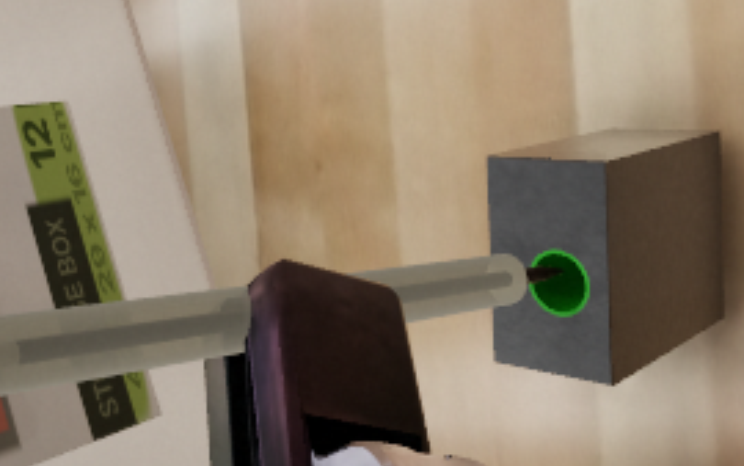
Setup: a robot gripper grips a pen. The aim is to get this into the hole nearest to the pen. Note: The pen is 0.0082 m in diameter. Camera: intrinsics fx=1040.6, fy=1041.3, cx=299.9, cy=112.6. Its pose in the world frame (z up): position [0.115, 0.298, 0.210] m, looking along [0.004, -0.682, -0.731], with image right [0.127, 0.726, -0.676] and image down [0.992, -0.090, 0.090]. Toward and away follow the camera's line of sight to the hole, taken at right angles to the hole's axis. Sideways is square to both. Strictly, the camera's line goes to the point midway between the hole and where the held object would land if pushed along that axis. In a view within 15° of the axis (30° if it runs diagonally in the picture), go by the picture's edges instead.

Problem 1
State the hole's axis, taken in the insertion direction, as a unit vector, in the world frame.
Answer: [0.00, 0.00, -1.00]
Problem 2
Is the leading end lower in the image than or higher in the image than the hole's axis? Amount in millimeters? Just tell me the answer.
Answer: Higher, 1.7 mm
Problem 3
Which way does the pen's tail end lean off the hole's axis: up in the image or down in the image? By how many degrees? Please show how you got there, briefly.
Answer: Leading end at [561, 270]
50 mm back along its center line: [360, 300]
If it were straight, that would be at [383, 343]
The difference has a component of 48.3 px up in the image
At about 7.36 px/mm, that's 48.3 / 7.36 = 6.6 mm
Its tail end leans asin(6.6 / 50) = 8° that way, so its leading end points down in the image
Answer: Up, 8°
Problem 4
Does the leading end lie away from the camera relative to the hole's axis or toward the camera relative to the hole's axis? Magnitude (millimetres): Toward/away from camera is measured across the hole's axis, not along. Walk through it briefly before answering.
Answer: Leading end at [561, 270], hole at [558, 283]
Gap along the axis ≈ 0.2 mm
Pushed straight in, it lands at [562, 270]
Its miss has a component of 9.0 px toward the camera
Scale that way ≈ 4.97 px/mm
Offset = 9.0 / 4.97 = 1.8 mm
Answer: Toward, 1.8 mm
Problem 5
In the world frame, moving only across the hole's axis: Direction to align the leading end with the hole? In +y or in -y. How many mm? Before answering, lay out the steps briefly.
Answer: Move down in the image ≈ 1.7 mm, along [0.94, 0.35, 0.00]
Move away from the camera ≈ 1.8 mm, along [0.35, -0.94, 0.00]
y: 1.7 × 0.35 + 1.8 × -0.94 = -1.1 mm
Answer: -y, 1.1 mm
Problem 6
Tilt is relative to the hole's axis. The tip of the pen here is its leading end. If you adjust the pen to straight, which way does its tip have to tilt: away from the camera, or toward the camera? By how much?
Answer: Away from the camera, 2 degrees
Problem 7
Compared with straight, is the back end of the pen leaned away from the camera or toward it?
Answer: Away from the camera
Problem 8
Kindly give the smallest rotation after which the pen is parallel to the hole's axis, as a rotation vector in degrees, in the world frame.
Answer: [-4, 7, 0]
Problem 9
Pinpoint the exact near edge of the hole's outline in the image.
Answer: [582, 273]
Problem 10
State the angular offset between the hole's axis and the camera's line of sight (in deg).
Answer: 32°
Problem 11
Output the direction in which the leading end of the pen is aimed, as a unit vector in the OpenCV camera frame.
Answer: [0.74, 0.02, 0.68]
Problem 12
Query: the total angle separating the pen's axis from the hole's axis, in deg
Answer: 8°
